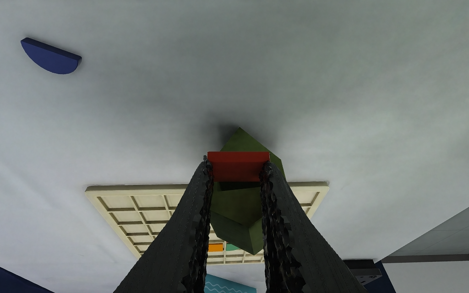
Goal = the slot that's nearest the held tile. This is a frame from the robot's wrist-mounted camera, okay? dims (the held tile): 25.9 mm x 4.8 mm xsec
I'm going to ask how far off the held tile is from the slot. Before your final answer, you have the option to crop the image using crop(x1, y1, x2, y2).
crop(180, 120, 300, 240)
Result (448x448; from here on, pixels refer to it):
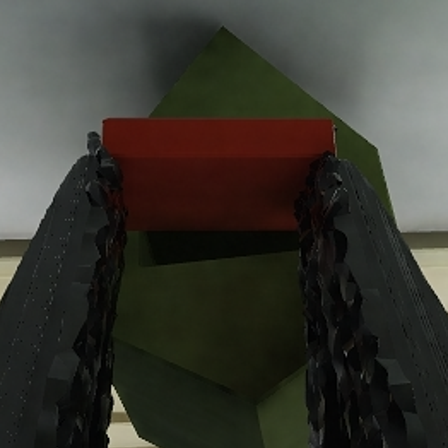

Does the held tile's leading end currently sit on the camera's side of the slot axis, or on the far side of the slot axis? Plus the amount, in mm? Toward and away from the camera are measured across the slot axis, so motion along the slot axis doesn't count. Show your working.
Leading end at [208, 214], slot at [240, 230]
Gap along the axis ≈ 6.6 mm
Pushed straight in, it lands at [214, 241]
Its miss has a component of 5.6 px towards the camera
Scale that way ≈ 5.75 px/mm
Offset = 5.6 / 5.75 = 1.0 mm
=> Camera's side, 1.0 mm

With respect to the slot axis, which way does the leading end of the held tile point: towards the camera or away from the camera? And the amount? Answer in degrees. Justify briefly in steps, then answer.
Leading end at [208, 214]
20 mm back along its center line: [216, 157]
If it were straight, that would be at [187, 117]
The difference has a component of 38.8 px towards the camera
At about 6.27 px/mm, that's 38.8 / 6.27 = 6.2 mm
Its rear end leans asin(6.2 / 20) = 18° that way, so its leading end points away from the camera
=> Away, 18°

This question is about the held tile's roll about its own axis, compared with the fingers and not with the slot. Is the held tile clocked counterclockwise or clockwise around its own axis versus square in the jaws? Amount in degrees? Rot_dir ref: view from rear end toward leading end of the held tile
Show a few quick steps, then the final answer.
Across its leading end, its midline runs from [114, 214] to [301, 214]
Square in the fingers, that would run from [115, 212] to [301, 216]
So it's rolled about 2° counterclockwise
=> Counterclockwise, 2°

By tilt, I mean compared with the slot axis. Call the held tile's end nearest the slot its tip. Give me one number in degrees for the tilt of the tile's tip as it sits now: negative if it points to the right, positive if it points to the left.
+7°

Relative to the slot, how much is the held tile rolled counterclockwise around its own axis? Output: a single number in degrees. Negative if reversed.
-2

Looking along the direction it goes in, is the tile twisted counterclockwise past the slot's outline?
No.
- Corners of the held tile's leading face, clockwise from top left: [115, 198], [300, 197], [303, 230], [114, 231]
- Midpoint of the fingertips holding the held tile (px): [214, 172]
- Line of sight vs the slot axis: 35°
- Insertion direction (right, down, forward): [0.13, 0.69, 0.71]
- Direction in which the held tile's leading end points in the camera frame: [-0.04, 0.46, 0.89]
